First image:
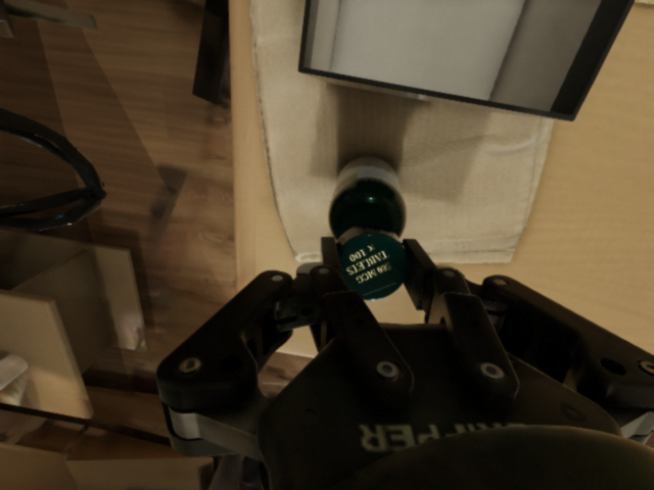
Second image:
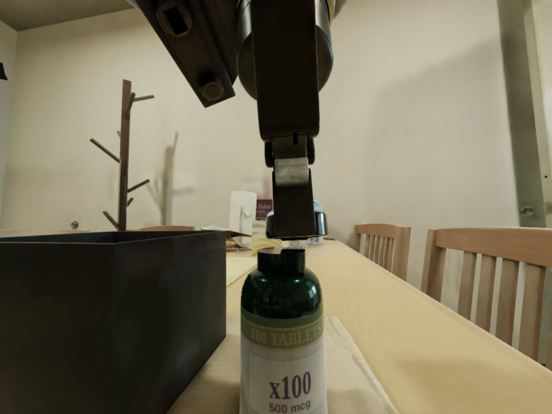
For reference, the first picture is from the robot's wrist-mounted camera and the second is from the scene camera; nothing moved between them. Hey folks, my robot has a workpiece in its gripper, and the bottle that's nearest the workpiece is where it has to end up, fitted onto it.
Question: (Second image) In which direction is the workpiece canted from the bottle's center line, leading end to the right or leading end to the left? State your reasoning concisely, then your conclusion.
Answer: Leading end at (297, 237)
10 mm back along its center line: (296, 222)
If it were straight, that would be at (296, 221)
The difference has a component of 0.6 px to the left
At about 1.55 px/mm, that's 0.6 / 1.55 = 0.4 mm
Its back end leans asin(0.4 / 10) = 2° that way, so its leading end points to the right
Answer: right
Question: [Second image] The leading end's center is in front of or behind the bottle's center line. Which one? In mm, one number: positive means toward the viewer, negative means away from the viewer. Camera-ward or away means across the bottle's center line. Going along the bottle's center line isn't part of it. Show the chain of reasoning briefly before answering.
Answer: The second image: leading end at (297, 237), bottle at (281, 250)
The first image: leading end at (367, 257), bottle at (366, 234)
Let g be the gap along the axis, d the offset away from the second image's camera, and s the offset to the right in the second image
s ≈ 10.3 mm
In the second image it looks 7.6 mm out along the axis: 0.99 g + 0.14 d - 0.01 s = 7.6
In the first image it looks 0.5 mm across the axis (right is positive): 1.0 d - 0.07 s = 0.5
Solving: g = 7.6 mm, d = 1.2 mm
Answer: -1.2
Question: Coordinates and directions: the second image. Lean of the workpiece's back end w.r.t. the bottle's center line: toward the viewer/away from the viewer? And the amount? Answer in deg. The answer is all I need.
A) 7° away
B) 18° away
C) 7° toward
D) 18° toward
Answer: A
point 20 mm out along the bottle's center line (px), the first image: (366, 250)
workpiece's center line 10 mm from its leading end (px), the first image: (369, 265)
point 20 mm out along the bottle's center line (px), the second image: (280, 218)
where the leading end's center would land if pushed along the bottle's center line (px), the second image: (297, 249)
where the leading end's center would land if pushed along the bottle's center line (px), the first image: (367, 251)
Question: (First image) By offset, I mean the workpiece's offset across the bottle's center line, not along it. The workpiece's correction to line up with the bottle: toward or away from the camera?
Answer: Toward
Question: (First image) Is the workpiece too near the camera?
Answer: No
